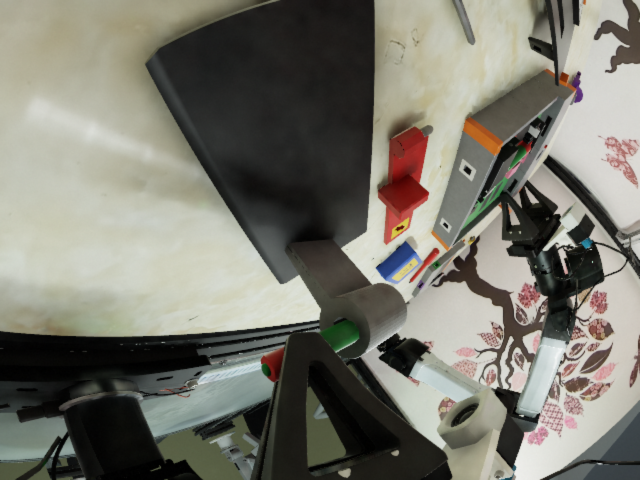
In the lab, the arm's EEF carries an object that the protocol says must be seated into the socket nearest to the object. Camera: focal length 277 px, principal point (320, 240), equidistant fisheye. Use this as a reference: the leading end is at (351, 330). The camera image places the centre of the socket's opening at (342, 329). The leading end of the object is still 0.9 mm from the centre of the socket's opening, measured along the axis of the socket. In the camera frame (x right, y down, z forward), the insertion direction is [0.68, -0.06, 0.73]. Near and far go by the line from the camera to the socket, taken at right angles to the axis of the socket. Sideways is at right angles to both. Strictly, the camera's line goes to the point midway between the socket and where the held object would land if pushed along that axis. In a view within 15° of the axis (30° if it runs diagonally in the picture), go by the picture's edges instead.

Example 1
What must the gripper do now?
Tilt the object's back end 9° towards the camera, pivoting on its leading end. Shift the object 2.8 mm up in the image and 5.6 mm away from the camera. Then slide it straight in.
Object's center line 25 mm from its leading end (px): (313, 348)
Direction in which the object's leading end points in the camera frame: [0.76, -0.14, 0.63]
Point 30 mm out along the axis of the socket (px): (302, 347)
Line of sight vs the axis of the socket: 43°
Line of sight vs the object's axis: 51°
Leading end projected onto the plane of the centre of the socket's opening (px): (352, 330)
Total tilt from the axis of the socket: 9°
